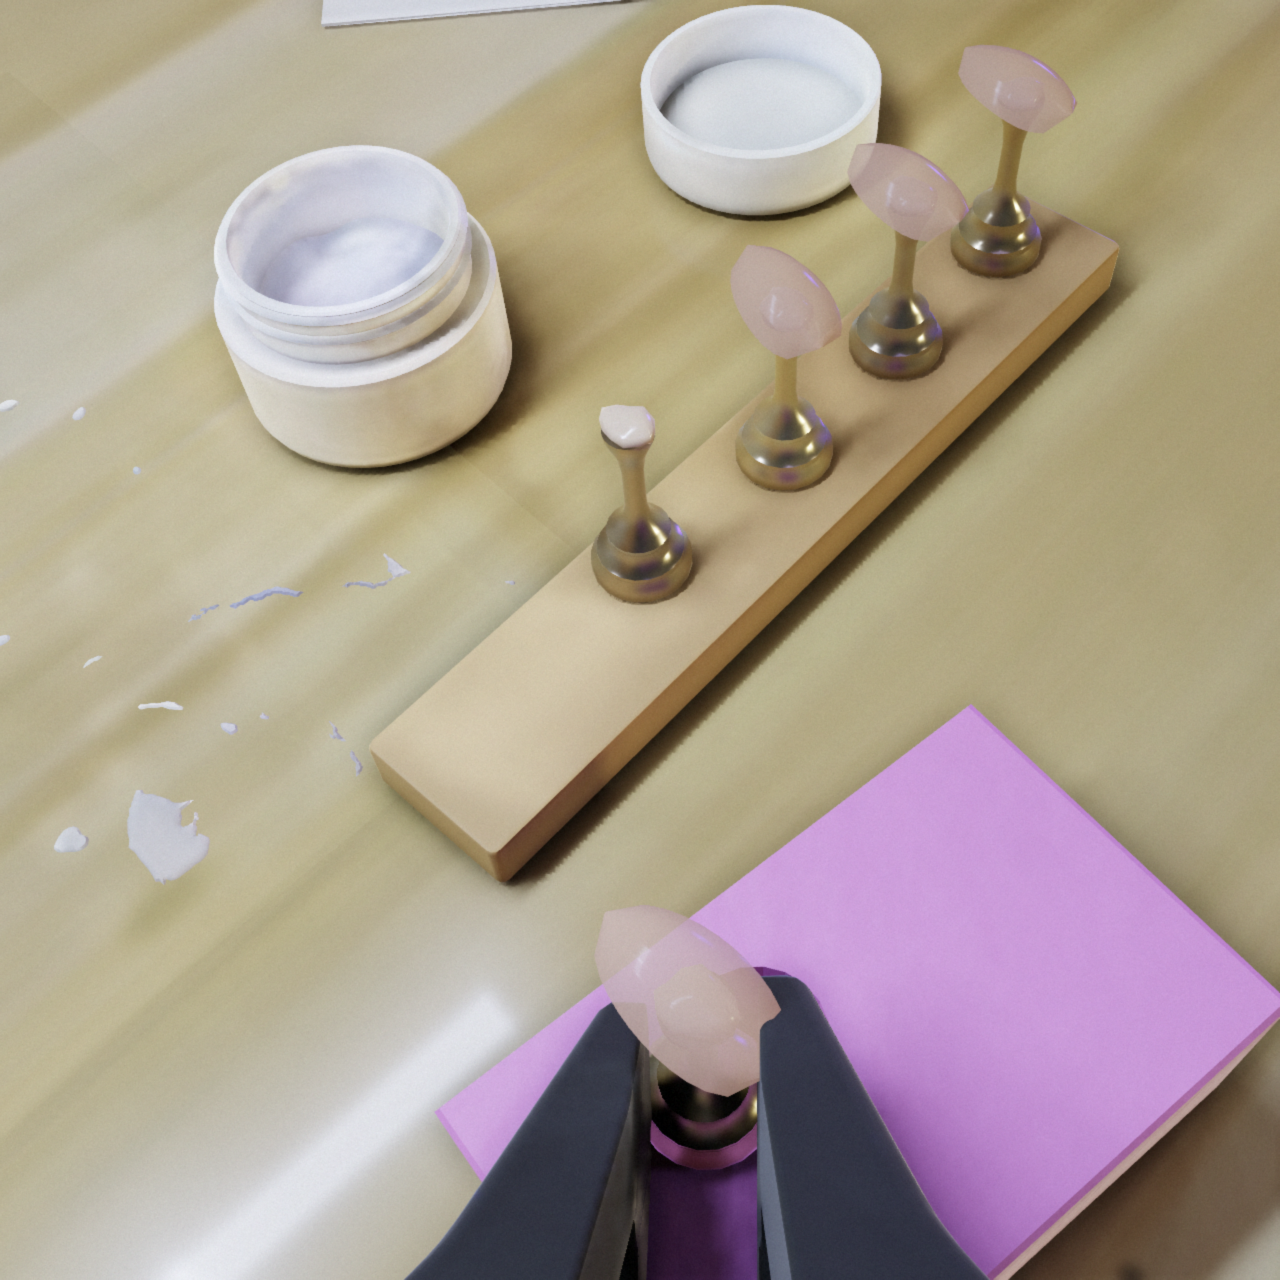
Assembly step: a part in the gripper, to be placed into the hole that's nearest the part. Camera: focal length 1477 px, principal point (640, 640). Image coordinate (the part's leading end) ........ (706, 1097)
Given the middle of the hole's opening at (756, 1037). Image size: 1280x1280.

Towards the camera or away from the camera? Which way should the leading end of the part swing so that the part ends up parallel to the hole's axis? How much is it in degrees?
towards, 1°
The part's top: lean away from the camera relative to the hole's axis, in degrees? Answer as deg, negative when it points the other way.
-1
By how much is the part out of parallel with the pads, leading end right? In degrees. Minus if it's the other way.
0
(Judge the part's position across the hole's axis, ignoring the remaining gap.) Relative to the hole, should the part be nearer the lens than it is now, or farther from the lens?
Farther
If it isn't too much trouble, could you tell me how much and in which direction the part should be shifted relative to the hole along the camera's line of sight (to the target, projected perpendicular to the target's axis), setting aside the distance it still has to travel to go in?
4.8 mm away from the camera
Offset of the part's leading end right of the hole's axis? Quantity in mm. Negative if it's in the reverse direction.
-4.3
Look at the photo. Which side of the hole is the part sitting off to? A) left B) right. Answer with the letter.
A
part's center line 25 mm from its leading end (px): (696, 996)
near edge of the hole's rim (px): (760, 1111)
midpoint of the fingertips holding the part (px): (703, 1050)
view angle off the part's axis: 14°
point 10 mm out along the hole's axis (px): (757, 995)
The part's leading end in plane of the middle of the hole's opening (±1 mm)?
yes
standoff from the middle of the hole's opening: 0.3 mm
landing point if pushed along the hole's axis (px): (706, 1098)
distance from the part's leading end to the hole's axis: 6.4 mm
